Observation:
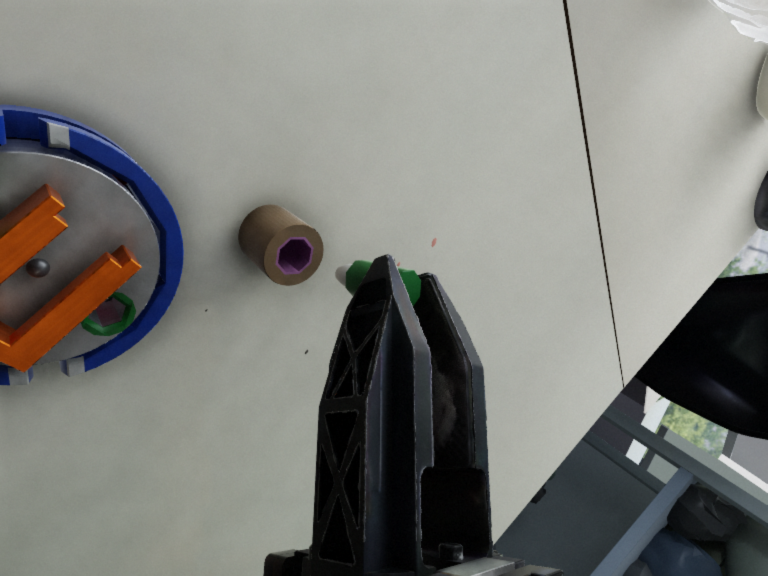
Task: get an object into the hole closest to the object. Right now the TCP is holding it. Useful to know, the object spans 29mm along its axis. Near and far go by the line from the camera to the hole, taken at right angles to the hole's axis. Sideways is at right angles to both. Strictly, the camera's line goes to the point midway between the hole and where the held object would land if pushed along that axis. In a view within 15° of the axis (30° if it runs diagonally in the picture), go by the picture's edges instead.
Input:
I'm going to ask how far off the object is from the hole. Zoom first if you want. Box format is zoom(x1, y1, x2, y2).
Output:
zoom(190, 150, 420, 380)
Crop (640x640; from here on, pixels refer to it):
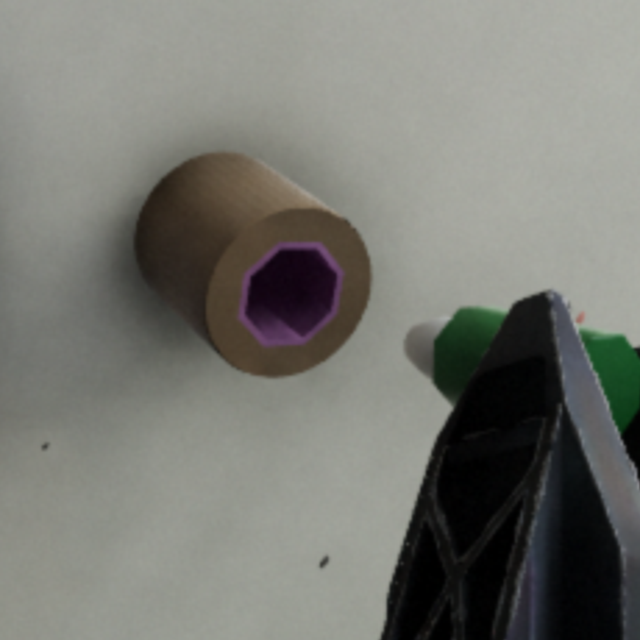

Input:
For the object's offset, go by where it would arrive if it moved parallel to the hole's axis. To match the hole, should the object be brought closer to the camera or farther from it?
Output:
Closer

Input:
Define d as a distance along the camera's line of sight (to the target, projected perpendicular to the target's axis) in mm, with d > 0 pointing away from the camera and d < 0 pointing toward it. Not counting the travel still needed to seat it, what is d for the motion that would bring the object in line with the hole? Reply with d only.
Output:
-2.8

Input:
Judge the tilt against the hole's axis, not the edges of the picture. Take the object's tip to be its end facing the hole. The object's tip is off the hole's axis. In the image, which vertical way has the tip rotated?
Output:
Down

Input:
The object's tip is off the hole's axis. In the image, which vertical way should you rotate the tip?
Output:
Up
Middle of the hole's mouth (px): [292, 294]
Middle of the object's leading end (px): [419, 343]
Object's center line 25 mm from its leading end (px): [576, 383]
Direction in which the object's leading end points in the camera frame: [-0.69, -0.18, 0.70]
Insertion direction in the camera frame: [-0.59, -0.42, 0.69]
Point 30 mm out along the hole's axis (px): [422, 400]
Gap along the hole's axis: 20.8 mm
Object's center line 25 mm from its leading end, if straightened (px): [551, 443]
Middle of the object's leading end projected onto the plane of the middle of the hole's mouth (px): [330, 276]
